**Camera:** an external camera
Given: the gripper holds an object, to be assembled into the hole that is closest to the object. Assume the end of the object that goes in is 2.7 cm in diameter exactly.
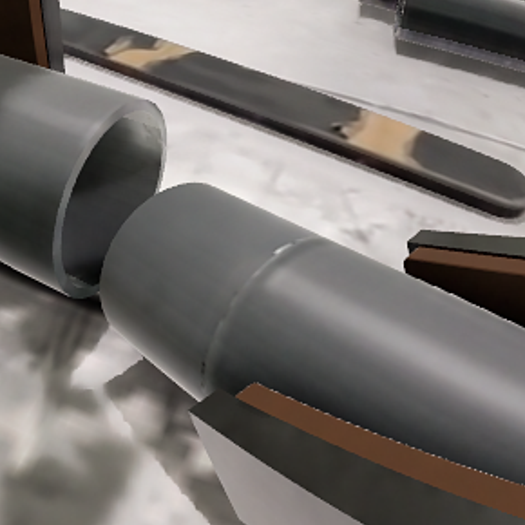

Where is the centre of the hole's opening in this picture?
(114, 200)
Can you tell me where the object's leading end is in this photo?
(177, 266)
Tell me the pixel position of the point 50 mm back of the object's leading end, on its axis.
(477, 456)
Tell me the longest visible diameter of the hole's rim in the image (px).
187 px
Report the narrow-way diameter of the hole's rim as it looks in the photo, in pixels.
78 px
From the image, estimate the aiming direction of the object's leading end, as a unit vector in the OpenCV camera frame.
[-0.73, -0.32, 0.61]
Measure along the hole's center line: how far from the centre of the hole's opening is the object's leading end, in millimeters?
13 mm
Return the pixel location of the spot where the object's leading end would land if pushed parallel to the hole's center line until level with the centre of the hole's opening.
(102, 234)
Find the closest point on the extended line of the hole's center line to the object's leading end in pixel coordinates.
(189, 231)
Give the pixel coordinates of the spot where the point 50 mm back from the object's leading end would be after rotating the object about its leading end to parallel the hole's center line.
(491, 382)
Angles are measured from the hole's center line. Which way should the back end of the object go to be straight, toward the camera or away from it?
Away from the camera, by 28.0°.
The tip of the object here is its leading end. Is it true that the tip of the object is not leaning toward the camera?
Yes
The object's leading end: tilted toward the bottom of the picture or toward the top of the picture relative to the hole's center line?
up
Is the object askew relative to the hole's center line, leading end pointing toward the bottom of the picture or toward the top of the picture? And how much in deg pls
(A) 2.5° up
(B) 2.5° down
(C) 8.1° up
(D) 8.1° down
C
